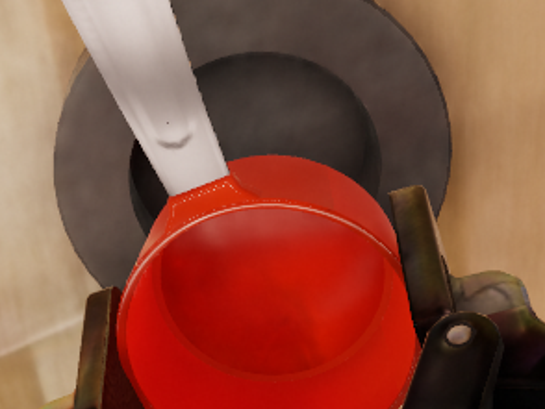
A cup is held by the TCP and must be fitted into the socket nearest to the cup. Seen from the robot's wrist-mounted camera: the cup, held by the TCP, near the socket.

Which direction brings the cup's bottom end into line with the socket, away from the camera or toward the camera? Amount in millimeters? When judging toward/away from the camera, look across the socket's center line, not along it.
Toward, 11.9 mm

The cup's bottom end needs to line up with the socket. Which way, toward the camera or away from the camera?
Toward

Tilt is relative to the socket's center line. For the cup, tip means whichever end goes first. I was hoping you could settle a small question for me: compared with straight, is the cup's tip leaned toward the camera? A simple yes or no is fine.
No

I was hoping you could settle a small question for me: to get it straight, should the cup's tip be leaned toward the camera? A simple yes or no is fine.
Yes

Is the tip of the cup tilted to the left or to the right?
The tip is tilted to the right.

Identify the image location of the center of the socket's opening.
[256, 179]

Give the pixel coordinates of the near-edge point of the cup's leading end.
[237, 157]

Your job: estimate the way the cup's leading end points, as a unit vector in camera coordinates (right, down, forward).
[0.05, -0.45, 0.89]

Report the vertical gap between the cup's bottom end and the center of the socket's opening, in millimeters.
29.1 mm

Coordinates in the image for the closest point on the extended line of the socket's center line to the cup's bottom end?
[272, 228]

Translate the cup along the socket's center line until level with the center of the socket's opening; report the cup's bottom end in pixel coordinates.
[256, 223]

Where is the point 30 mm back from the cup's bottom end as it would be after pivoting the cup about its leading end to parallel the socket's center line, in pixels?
[292, 346]
